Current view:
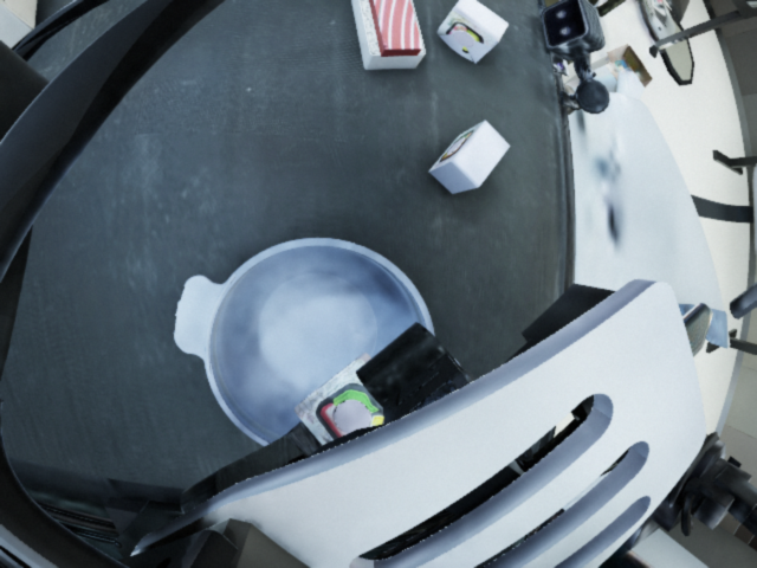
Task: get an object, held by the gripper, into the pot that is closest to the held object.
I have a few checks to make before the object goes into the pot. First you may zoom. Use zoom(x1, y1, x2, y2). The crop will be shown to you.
zoom(80, 148, 500, 568)
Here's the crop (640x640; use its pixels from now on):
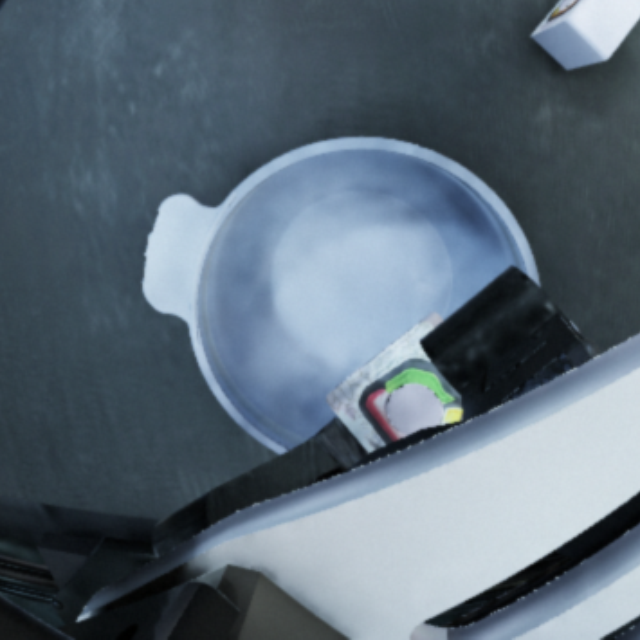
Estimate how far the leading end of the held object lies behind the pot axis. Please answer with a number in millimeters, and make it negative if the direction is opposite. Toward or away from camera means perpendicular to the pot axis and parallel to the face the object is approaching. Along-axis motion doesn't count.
22.1
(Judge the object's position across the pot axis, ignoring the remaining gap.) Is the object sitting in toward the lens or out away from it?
out
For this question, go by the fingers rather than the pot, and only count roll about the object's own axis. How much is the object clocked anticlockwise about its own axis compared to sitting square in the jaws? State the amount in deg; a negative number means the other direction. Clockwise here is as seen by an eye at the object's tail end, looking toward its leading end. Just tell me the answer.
1
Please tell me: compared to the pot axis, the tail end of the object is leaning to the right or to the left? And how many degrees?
13° left
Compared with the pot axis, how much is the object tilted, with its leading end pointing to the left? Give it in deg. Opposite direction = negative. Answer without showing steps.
-13
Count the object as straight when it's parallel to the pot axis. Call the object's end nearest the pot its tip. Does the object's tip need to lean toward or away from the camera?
It needs to lean toward the camera.
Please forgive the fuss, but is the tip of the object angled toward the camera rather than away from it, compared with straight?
No
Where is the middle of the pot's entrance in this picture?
[367, 325]
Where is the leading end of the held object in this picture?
[424, 389]
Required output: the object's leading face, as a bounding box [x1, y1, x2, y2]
[343, 308, 508, 464]
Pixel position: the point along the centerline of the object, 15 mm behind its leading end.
[418, 403]
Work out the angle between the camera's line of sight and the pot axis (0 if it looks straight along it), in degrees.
21
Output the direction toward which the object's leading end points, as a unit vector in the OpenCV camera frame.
[0.07, 0.08, 0.99]
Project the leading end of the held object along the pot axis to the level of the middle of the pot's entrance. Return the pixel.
[419, 375]
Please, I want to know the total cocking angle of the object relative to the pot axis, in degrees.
20
